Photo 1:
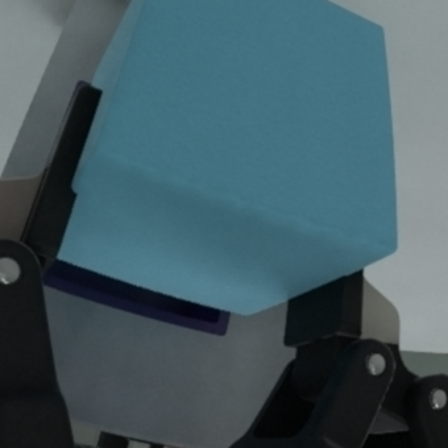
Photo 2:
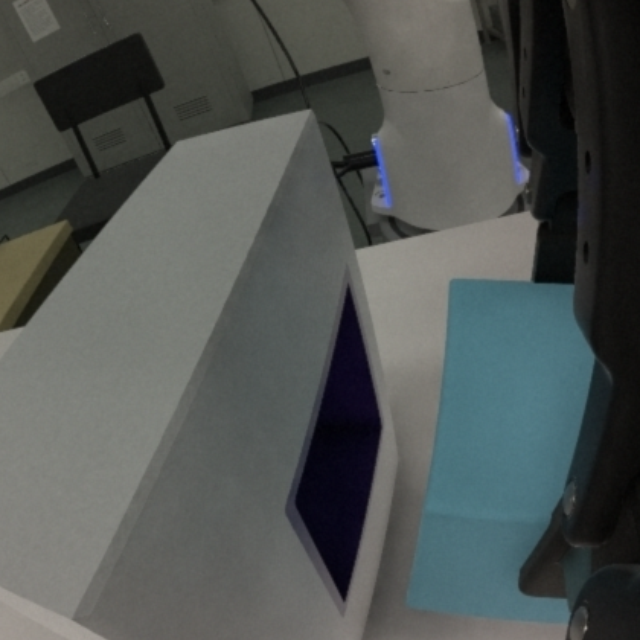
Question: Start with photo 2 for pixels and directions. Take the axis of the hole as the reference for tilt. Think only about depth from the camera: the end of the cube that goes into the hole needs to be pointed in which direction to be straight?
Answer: Away from the camera
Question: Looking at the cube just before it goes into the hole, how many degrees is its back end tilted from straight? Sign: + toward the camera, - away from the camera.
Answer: -3°
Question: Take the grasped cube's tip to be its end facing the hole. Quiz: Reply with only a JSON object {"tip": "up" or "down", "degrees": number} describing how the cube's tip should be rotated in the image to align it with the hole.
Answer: {"tip": "down", "degrees": 6}
